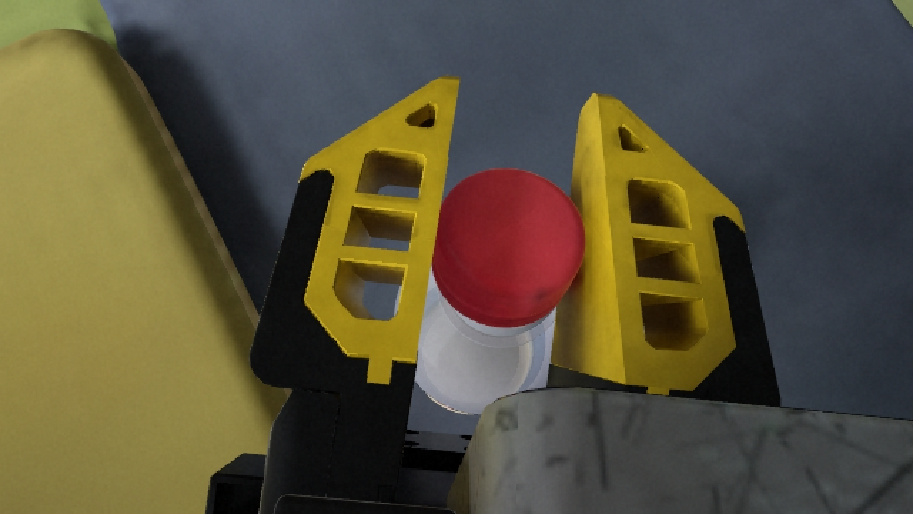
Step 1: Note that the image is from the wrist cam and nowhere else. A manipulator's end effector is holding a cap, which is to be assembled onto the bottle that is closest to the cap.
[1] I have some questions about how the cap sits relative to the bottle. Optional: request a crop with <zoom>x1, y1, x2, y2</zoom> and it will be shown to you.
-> <zoom>390, 150, 610, 370</zoom>
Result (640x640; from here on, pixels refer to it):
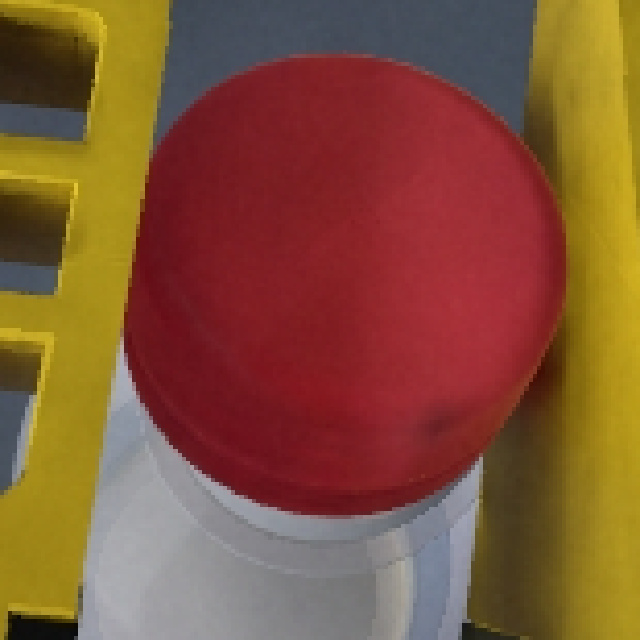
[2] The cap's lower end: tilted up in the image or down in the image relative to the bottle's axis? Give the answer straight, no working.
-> down
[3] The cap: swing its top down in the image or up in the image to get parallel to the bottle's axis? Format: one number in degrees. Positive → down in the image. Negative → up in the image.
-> 15
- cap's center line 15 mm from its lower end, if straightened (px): (338, 283)
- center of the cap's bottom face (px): (320, 332)
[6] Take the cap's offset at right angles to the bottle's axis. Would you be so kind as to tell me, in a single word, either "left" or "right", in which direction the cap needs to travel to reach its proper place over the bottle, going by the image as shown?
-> right
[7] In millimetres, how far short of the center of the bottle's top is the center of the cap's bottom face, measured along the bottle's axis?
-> Unclear from nearly end-on: roughly 4 to 19 mm. A side view would settle it.
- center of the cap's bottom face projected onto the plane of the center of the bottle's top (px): (315, 348)
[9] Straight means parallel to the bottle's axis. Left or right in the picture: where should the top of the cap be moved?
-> Left
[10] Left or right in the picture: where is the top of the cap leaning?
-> Right
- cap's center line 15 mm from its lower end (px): (354, 232)
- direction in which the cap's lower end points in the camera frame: [-0.10, 0.48, 0.87]
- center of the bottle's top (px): (336, 353)
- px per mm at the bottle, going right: 12.4
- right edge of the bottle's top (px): (511, 354)
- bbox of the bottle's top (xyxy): [161, 186, 510, 528]
